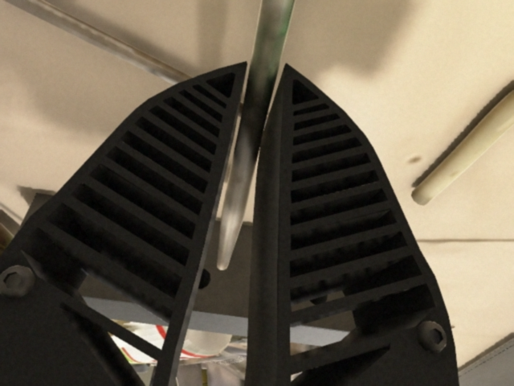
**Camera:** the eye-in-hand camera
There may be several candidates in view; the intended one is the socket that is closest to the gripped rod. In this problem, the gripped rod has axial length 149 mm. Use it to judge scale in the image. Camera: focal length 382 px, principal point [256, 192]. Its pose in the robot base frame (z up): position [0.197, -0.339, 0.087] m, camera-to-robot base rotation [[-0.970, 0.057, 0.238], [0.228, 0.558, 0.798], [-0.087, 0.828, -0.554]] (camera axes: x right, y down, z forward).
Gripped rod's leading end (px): [222, 264]
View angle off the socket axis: 20.1 degrees
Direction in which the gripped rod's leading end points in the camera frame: [-0.16, 0.54, 0.83]
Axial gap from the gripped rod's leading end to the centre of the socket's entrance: 28.9 mm
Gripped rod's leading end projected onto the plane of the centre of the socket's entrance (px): [216, 291]
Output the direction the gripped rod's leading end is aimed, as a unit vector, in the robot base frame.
[0.38, 0.93, 0.00]
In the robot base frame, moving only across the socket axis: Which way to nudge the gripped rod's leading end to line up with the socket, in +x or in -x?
+x
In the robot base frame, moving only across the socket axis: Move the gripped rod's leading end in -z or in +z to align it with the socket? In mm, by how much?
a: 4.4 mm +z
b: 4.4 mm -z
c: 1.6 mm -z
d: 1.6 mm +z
b
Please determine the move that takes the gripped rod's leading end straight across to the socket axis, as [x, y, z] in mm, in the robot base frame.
[7.1, -3.0, -4.4]
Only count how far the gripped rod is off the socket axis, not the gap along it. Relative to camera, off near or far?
Near
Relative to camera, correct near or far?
Far
